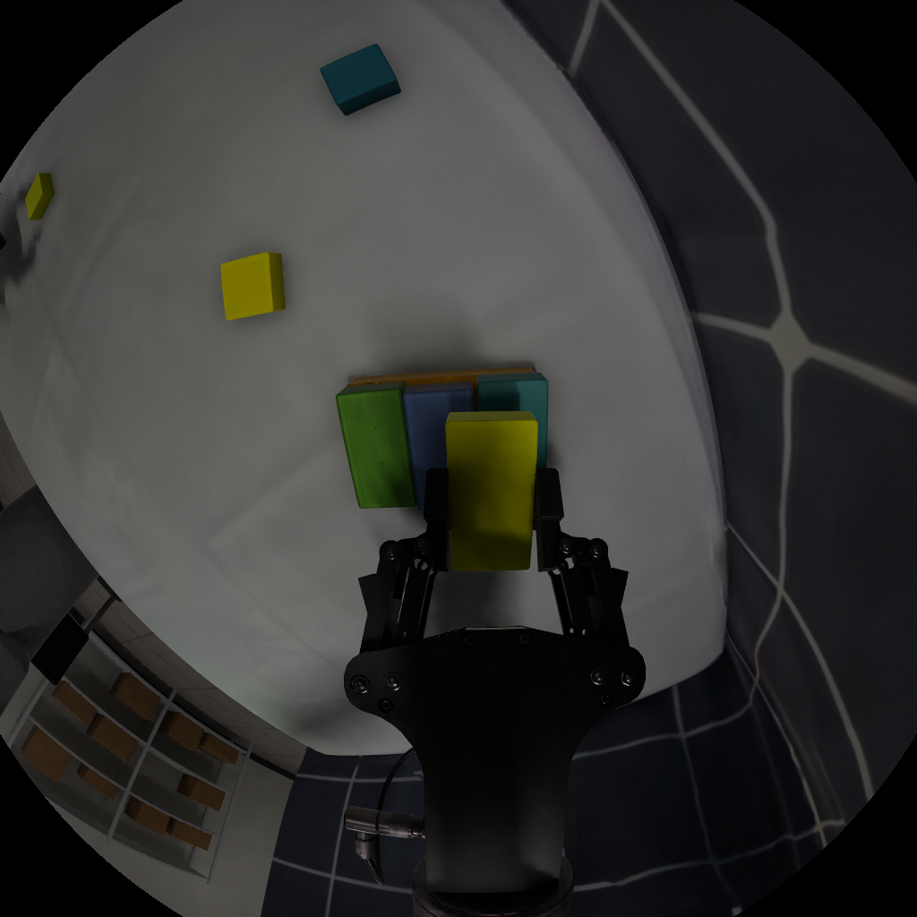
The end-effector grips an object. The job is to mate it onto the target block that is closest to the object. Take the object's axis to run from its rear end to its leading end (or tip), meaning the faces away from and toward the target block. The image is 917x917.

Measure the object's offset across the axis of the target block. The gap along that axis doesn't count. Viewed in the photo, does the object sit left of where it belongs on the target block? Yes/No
No
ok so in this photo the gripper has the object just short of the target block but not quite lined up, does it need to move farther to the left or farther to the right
farther to the left
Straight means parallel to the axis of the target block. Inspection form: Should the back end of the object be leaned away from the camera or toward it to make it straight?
The back end should be leaned 6° away from the camera.
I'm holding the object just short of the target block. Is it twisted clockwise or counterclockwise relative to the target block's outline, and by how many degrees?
Clockwise, 2 degrees.
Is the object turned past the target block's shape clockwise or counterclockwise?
clockwise
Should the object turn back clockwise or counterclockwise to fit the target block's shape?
counterclockwise
